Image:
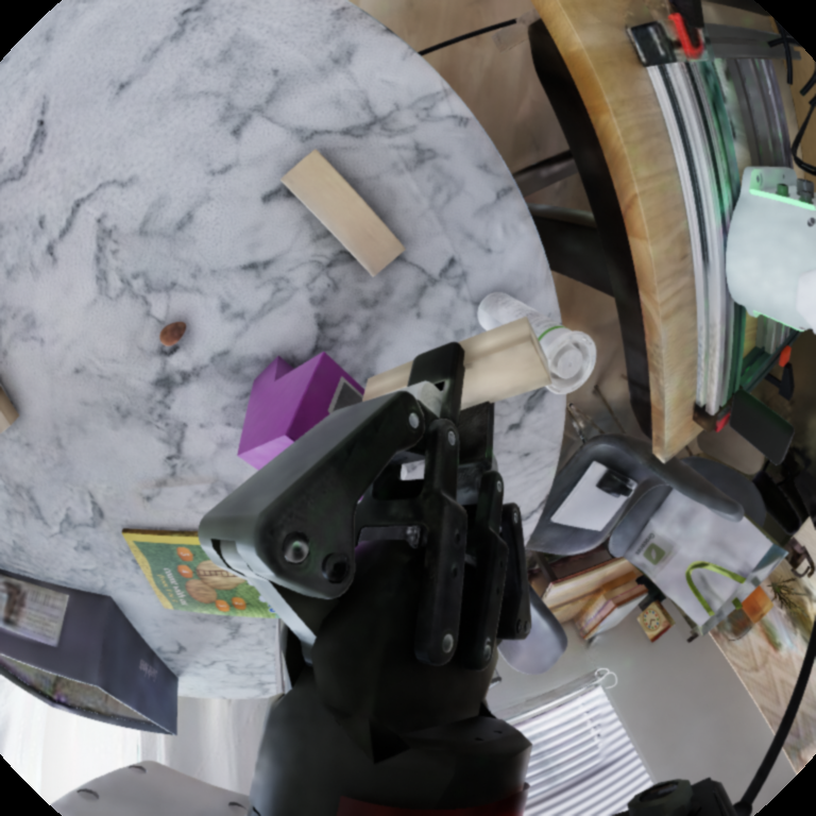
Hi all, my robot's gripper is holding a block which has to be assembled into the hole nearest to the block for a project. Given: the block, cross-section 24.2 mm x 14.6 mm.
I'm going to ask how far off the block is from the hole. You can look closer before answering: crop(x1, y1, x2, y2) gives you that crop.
crop(280, 210, 600, 530)
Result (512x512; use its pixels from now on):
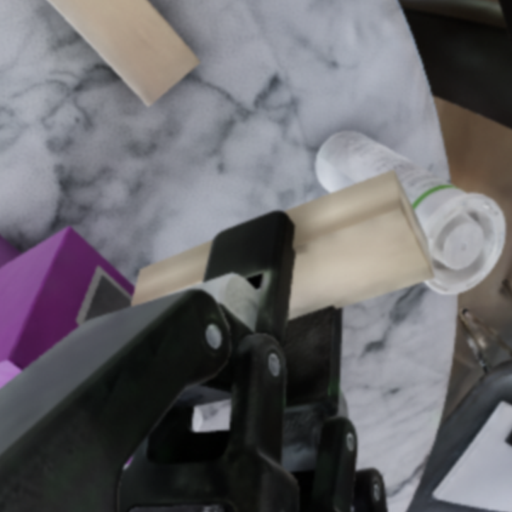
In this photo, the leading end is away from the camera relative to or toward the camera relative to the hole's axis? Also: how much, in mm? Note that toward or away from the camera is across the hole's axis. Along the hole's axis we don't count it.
Away, 2.0 mm
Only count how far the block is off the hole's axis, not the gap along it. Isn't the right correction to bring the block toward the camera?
Yes
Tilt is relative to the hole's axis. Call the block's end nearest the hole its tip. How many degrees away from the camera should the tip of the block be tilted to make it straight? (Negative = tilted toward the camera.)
4°
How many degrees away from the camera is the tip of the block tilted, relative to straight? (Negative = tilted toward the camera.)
-4°
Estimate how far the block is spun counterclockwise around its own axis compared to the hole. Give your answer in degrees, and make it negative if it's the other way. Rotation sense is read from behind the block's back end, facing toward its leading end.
2
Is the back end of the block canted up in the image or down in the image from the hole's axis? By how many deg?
Down, 1°
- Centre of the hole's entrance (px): (125,326)
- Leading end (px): (160,313)
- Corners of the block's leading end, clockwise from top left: (139,268), (188,318), (181,356), (129,308)
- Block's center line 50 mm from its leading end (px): (321,257)
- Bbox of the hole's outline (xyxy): [83, 274, 162, 377]
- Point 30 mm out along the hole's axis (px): (205,295)
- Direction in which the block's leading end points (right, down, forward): [-0.83, 0.28, 0.49]
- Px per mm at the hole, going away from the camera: 2.2
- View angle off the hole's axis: 49°
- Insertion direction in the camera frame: [-0.78, 0.29, 0.55]
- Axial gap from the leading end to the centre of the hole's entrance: 12.3 mm
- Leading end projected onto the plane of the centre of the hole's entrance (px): (130,325)
